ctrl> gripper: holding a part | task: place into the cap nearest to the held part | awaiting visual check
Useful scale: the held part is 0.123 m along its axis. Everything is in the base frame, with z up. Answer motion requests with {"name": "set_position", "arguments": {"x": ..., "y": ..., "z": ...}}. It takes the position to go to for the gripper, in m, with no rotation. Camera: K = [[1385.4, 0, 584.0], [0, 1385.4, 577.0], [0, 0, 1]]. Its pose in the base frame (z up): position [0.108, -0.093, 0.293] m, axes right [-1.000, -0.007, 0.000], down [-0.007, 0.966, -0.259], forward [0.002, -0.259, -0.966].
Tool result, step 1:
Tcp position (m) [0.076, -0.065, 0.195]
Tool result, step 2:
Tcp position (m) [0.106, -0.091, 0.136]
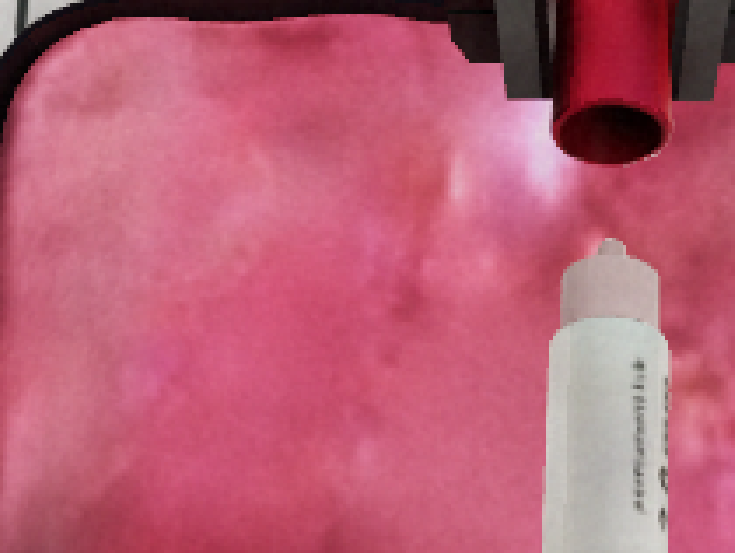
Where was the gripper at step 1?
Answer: [0.076, -0.065, 0.195]
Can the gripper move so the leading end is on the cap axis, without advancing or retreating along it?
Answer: {"name": "set_position", "arguments": {"x": 0.106, "y": -0.091, "z": 0.134}}
